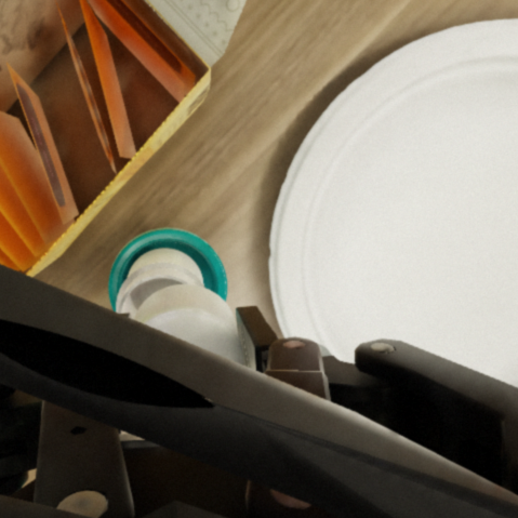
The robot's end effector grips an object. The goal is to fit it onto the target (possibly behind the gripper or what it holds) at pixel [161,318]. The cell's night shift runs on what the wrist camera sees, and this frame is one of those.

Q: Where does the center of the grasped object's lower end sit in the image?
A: (184, 332)
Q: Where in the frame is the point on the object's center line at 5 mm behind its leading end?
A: (184, 340)
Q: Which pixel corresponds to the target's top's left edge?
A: (116, 316)
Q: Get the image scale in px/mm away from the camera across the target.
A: 2.9
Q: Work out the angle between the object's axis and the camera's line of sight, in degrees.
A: 27
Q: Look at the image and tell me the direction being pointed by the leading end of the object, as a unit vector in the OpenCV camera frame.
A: [-0.04, -0.32, 0.95]
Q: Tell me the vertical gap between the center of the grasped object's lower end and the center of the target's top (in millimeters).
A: 9.4
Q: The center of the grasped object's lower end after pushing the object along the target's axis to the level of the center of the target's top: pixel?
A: (184, 323)
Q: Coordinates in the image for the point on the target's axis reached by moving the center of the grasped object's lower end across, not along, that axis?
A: (160, 327)
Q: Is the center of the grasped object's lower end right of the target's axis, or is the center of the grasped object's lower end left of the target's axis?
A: Right
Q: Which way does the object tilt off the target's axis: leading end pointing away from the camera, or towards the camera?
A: Towards
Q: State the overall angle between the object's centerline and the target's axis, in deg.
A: 7
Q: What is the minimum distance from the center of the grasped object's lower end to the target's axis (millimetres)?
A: 7.5
